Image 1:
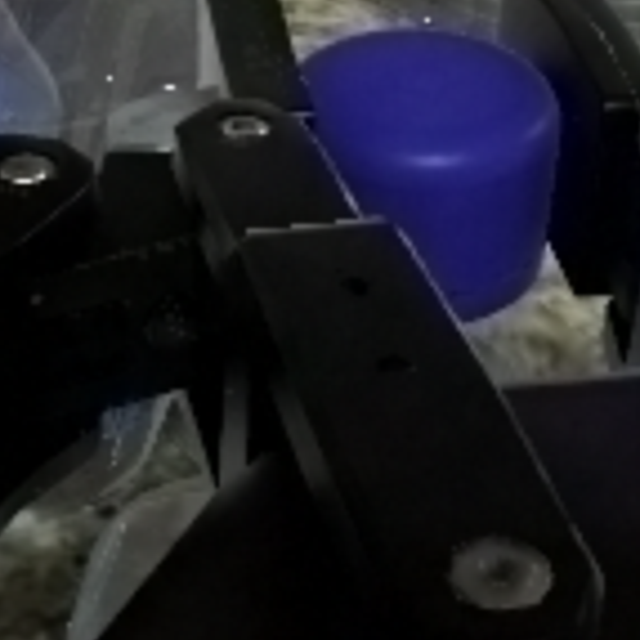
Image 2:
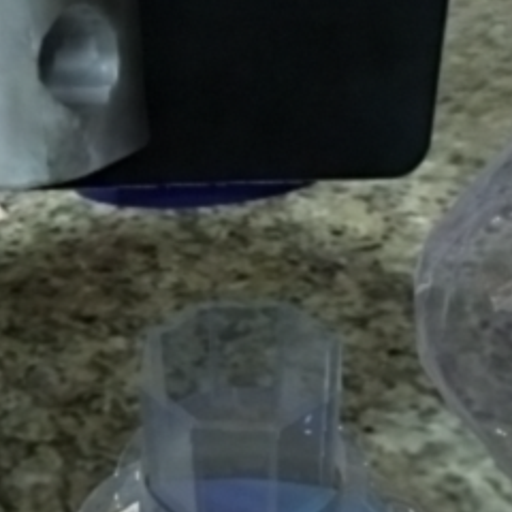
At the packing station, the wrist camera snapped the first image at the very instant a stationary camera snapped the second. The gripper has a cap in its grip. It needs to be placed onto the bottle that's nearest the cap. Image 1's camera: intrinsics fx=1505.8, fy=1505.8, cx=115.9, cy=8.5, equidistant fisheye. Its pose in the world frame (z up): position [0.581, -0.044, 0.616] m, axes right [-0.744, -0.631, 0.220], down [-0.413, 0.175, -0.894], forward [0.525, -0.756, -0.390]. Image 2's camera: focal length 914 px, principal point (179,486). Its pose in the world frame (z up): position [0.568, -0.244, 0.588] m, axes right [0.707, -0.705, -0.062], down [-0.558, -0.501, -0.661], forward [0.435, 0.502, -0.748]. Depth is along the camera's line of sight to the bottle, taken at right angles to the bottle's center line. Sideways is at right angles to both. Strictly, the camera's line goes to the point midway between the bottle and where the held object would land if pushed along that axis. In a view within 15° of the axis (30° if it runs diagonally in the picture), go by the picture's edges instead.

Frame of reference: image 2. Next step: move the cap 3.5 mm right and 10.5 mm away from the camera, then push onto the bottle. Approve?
Not yet. That move goes the wrong way. Swing the cap's back end 15.2° towards the camera, pivoting on its bottom. Move the cap 3.5 mm right and 10.5 mm towards the camera. Then guide it straight on.
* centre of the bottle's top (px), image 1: (438,365)
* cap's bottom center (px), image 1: (410,246)
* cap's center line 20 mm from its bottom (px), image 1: (421,85)
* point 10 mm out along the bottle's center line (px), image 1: (466,296)
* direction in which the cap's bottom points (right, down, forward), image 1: [0.04, 0.90, 0.44]
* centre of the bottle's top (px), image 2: (241,359)
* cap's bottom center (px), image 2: (203,167)
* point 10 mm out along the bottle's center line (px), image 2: (240,285)
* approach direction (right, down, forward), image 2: [0.06, 0.66, 0.75]
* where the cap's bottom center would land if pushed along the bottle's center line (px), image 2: (209,302)
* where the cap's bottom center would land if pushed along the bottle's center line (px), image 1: (361,373)
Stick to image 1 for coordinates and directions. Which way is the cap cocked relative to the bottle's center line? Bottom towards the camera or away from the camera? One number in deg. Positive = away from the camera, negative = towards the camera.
8.2
